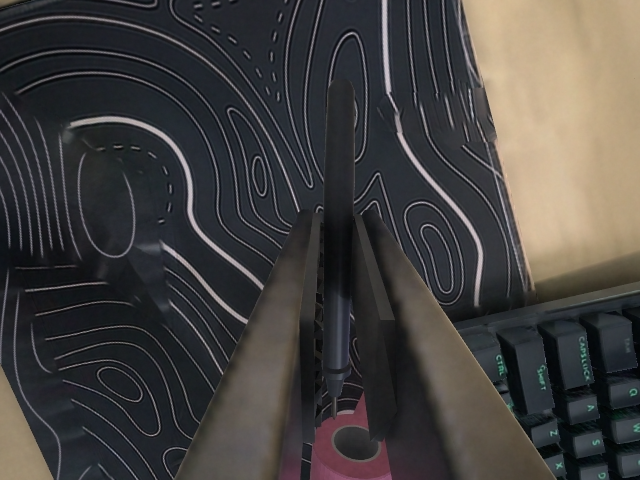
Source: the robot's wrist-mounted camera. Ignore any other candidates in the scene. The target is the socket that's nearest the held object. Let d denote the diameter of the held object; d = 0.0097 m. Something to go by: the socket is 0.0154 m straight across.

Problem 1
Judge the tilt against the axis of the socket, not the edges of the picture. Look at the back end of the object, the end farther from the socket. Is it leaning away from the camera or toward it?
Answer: Toward it

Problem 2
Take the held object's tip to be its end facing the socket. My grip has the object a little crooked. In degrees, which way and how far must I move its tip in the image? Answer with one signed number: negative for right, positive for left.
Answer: 3°

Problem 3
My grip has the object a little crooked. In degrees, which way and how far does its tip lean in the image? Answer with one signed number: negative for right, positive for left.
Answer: -3°

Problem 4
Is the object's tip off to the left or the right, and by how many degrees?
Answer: The right, 3°

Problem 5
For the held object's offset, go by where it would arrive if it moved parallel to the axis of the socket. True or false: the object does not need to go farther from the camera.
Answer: False

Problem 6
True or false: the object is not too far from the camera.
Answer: True

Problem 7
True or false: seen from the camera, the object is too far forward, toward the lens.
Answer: True

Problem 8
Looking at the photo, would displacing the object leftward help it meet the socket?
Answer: No

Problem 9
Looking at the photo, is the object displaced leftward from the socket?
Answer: Yes
